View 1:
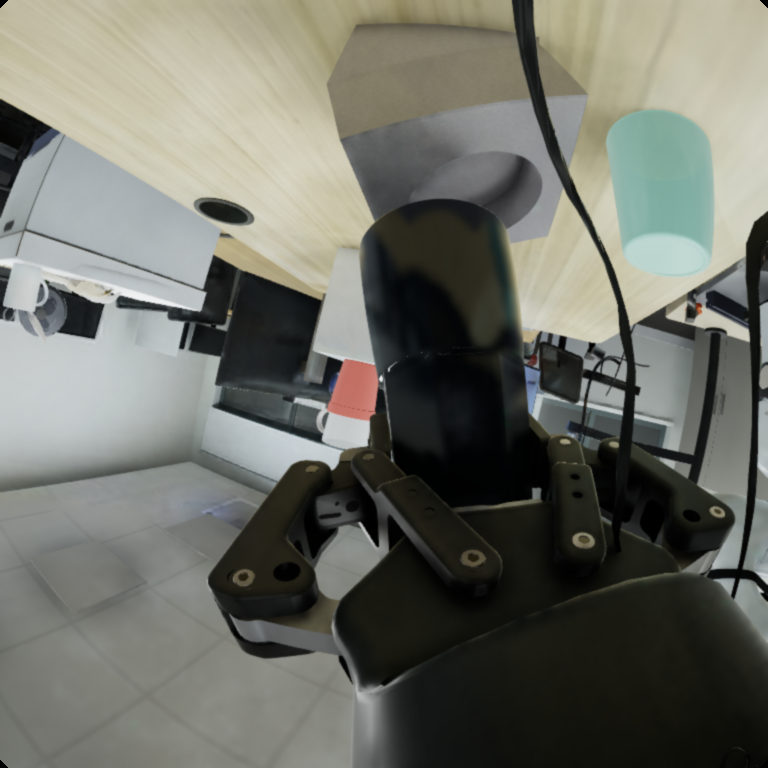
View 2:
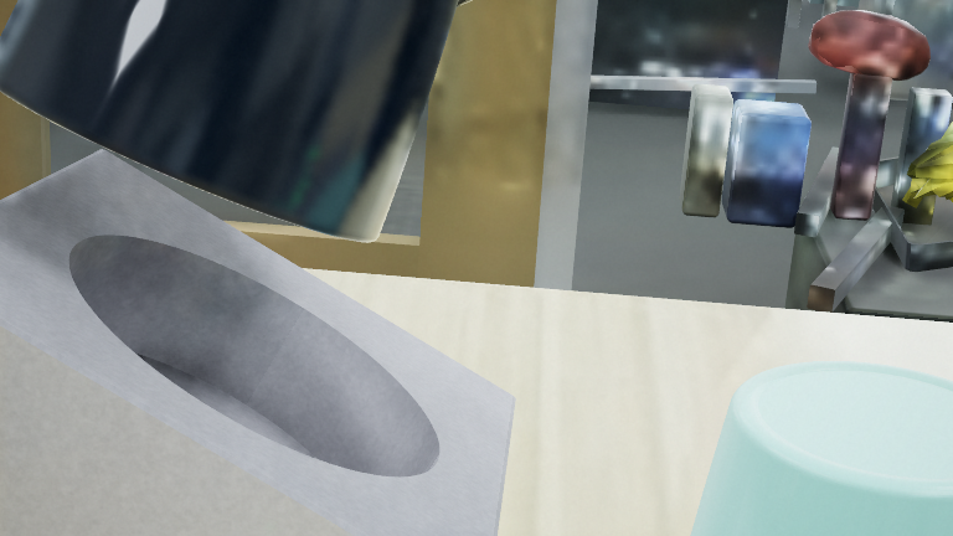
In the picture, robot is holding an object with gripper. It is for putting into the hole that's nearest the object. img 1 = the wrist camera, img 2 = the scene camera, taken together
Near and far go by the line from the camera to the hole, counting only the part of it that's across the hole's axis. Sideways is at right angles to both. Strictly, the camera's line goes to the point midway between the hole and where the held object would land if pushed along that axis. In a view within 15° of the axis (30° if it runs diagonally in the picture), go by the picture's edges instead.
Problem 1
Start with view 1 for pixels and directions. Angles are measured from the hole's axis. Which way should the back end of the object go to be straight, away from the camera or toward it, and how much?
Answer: Away from the camera, 8.4 degrees.
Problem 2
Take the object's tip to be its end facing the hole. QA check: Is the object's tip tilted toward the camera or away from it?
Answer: The tip is tilted 8.4° away from the camera.
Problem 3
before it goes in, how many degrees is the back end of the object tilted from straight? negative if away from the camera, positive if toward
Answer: +8.4°
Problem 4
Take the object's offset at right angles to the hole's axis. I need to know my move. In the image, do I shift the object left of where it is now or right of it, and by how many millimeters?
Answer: Right of it, 29.7 mm
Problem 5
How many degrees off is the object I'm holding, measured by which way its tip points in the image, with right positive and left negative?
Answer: 6.2°
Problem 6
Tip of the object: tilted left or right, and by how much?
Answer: Right by 6.2°
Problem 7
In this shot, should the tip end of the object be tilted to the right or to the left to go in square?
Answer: It should be tilted to the left.
